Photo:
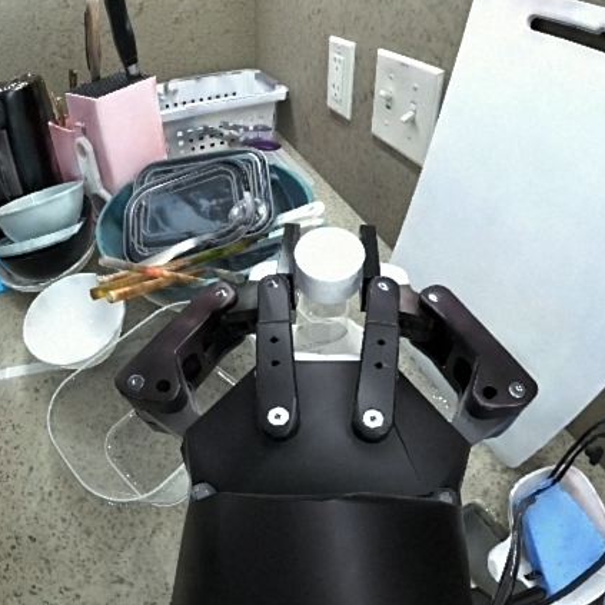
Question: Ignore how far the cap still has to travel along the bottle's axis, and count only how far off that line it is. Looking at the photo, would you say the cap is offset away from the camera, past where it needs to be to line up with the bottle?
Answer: Yes

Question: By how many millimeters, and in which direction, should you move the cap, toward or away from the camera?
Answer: 7.6 mm toward the camera

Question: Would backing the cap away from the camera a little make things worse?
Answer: Yes

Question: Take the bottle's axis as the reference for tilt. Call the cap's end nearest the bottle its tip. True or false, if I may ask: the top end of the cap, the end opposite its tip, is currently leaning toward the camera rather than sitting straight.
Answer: True

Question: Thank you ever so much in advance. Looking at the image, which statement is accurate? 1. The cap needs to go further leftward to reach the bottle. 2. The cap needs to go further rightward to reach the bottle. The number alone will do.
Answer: 1

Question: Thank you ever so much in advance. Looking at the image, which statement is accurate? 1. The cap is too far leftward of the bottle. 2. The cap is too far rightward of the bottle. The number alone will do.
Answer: 2
